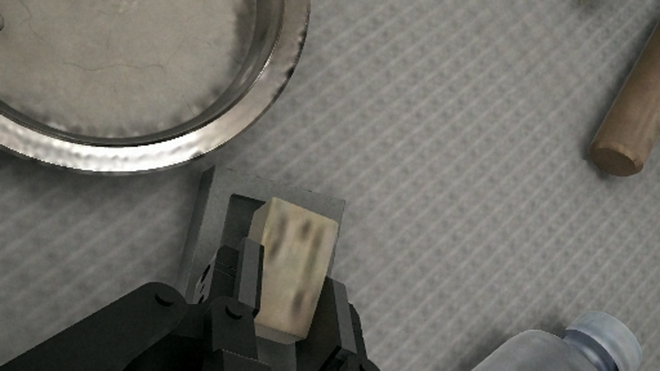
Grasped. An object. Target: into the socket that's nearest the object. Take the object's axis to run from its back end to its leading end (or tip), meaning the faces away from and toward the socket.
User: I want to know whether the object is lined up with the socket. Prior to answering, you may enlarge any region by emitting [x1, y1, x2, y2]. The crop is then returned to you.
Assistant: [130, 81, 420, 371]
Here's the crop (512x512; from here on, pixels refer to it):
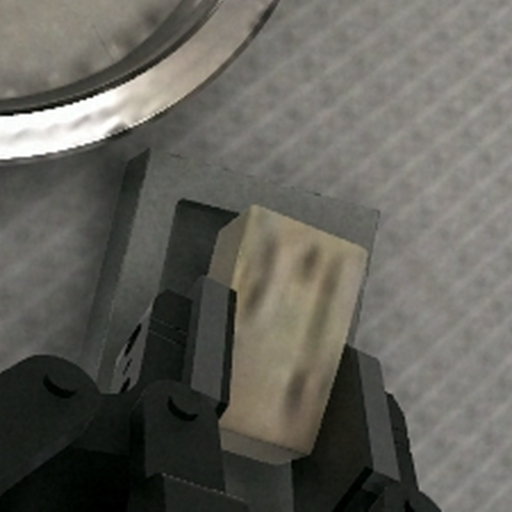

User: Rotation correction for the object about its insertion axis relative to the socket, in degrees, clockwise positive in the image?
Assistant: -7

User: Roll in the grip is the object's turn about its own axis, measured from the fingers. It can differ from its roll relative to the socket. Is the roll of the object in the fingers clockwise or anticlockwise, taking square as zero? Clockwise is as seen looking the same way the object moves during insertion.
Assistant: anticlockwise

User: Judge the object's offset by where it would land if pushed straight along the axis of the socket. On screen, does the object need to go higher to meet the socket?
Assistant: Yes

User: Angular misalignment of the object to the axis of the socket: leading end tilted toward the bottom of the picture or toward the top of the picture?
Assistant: down

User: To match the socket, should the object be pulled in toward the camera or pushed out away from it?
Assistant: Pulled in

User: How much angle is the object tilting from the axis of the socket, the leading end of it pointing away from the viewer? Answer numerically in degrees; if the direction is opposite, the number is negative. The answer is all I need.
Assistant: -4

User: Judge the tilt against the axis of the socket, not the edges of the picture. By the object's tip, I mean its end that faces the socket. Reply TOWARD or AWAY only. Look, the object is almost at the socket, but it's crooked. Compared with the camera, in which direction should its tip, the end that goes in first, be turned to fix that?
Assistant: AWAY

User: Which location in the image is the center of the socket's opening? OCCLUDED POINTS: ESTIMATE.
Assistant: (216, 313)

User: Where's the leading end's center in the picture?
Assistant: (251, 346)

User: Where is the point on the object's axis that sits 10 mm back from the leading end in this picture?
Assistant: (271, 336)

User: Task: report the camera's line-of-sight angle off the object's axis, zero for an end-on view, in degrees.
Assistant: 24

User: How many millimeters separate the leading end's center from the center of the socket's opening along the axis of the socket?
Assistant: 12.5 mm

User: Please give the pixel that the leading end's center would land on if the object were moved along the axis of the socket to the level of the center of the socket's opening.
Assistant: (233, 344)
